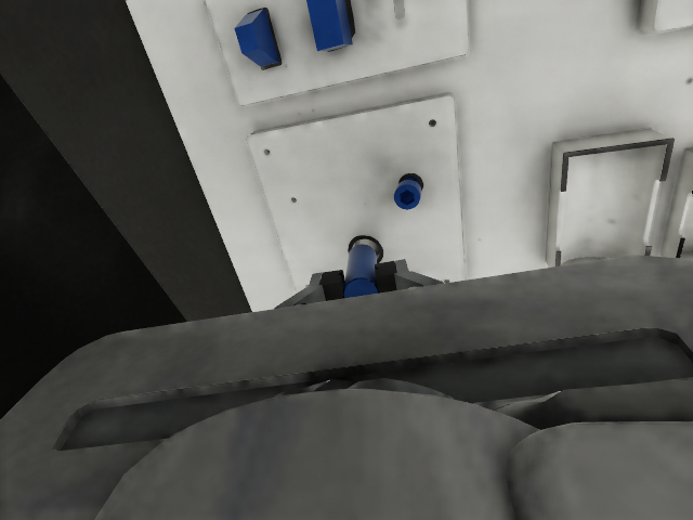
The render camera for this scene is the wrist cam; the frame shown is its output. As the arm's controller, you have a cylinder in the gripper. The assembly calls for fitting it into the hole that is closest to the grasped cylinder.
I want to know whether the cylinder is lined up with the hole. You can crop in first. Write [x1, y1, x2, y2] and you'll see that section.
[290, 200, 410, 320]
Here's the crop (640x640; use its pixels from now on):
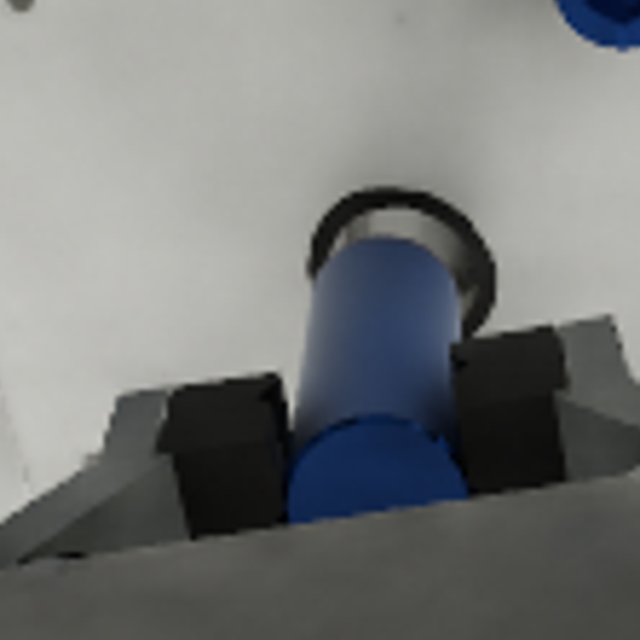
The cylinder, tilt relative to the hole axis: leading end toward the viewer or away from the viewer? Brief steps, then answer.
Leading end at (384, 305)
30 mm back along its center line: (380, 409)
If it were straight, that would be at (317, 461)
The difference has a component of 65.3 px toward the viewer
At about 8.64 px/mm, that's 65.3 / 8.64 = 7.6 mm
Its rear end leans asin(7.6 / 30) = 15° that way, so its leading end points away from the viewer
So: away
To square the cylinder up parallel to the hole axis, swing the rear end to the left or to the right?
left
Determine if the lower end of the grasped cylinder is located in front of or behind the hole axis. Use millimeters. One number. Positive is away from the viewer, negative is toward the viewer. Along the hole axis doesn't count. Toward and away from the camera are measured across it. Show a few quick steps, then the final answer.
Leading end at (384, 305), hole at (402, 276)
Gap along the axis ≈ 10.6 mm
Pushed straight in, it lands at (404, 258)
Its miss has a component of 16.8 px toward the viewer
Scale that way ≈ 7.65 px/mm
Offset = 16.8 / 7.65 = 2.2 mm
So: -2.2
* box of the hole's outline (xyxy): [328, 208, 476, 341]
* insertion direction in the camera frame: [0.25, -0.50, 0.83]
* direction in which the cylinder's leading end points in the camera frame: [0.06, -0.33, 0.94]
